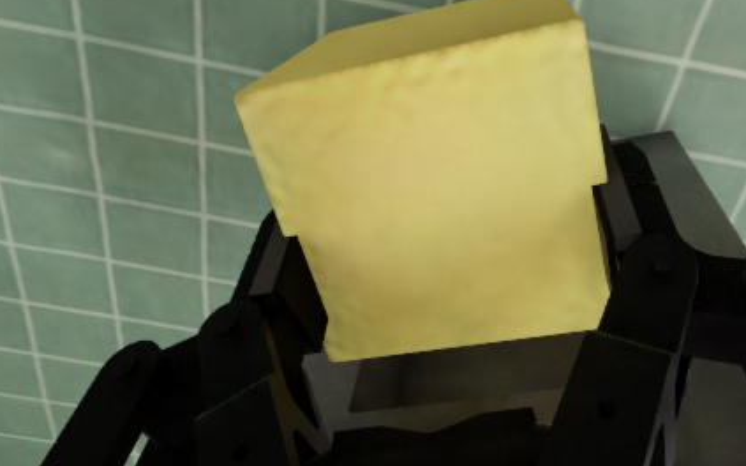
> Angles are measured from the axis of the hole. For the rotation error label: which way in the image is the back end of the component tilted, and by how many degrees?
Right, 2°

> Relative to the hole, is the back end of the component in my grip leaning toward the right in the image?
Yes

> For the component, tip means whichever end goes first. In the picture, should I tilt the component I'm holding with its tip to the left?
No

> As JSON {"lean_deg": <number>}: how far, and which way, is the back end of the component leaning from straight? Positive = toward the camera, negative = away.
{"lean_deg": -6}
